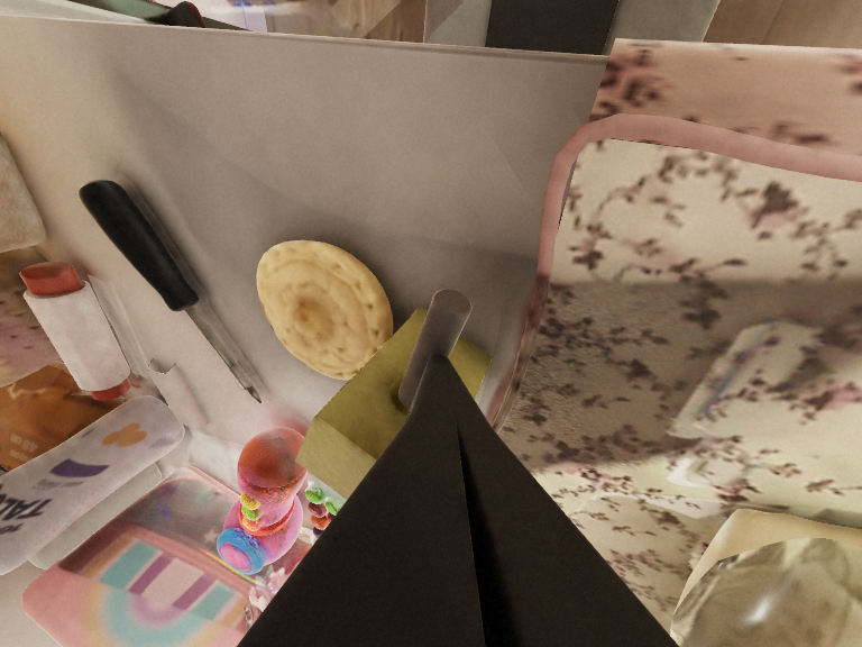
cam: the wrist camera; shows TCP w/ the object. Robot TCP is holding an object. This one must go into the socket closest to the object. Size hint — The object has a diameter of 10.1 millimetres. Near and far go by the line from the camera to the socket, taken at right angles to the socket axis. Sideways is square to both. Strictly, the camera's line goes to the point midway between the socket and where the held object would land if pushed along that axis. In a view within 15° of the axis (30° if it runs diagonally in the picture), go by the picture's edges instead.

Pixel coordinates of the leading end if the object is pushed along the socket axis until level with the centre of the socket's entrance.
(409, 401)

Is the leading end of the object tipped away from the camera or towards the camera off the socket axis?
Away

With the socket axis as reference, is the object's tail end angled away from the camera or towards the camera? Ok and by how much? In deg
Towards, 7°

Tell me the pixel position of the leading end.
(411, 397)

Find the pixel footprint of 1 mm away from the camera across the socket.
2.2

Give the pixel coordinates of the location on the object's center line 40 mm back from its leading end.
(447, 314)

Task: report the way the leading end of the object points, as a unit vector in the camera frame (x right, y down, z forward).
[-0.27, 0.69, 0.67]

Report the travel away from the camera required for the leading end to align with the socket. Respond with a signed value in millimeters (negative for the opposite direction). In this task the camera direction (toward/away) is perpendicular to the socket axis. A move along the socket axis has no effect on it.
2

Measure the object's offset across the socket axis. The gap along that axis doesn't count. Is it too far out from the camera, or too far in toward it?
Too far in toward the camera, 2 mm.

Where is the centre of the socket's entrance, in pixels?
(410, 396)

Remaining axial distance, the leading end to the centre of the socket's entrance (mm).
2 mm

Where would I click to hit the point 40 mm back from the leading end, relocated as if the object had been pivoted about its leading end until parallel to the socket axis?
(472, 317)

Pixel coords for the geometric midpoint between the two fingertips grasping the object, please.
(433, 370)
